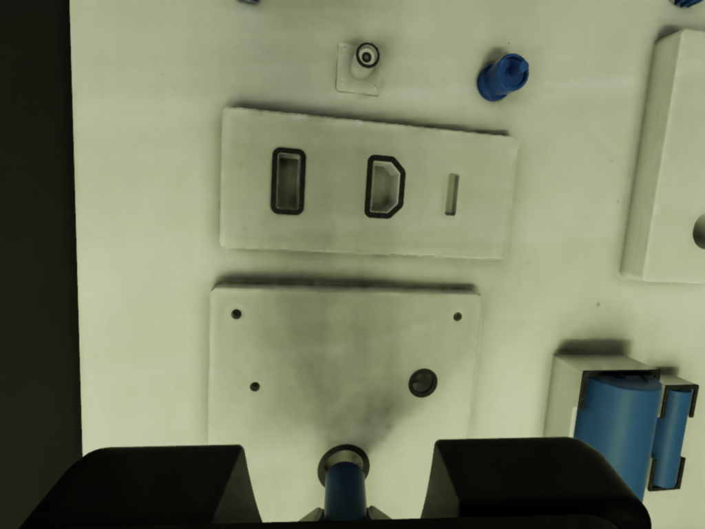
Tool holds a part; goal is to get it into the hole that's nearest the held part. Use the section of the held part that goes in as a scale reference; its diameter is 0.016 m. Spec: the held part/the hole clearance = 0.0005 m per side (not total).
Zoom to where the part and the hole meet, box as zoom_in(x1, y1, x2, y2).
zoom_in(270, 399, 400, 529)
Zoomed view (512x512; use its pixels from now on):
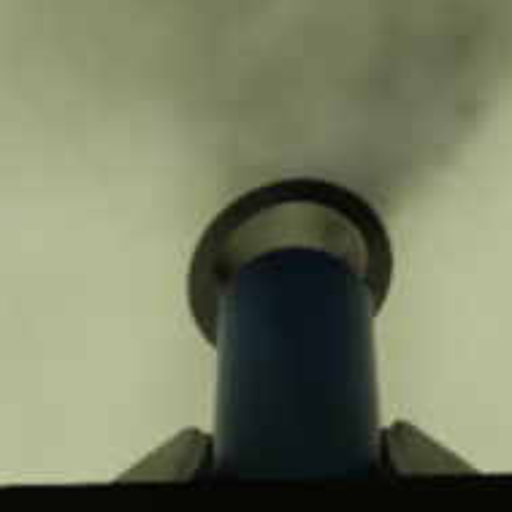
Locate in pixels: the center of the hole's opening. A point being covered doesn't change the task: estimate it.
[291, 275]
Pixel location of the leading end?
[296, 310]
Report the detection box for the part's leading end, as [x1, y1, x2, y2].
[219, 243, 372, 376]
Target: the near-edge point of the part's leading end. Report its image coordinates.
[279, 244]
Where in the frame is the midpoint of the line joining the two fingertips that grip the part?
[287, 469]
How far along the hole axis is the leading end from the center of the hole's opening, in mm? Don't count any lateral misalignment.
5.0 mm
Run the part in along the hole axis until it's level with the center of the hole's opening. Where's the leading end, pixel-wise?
[288, 279]
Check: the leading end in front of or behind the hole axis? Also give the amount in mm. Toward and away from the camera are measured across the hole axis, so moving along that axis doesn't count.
Behind, 0.3 mm
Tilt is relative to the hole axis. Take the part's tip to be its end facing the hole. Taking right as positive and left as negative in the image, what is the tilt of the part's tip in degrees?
10°
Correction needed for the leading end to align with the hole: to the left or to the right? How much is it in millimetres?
Right, 0.4 mm
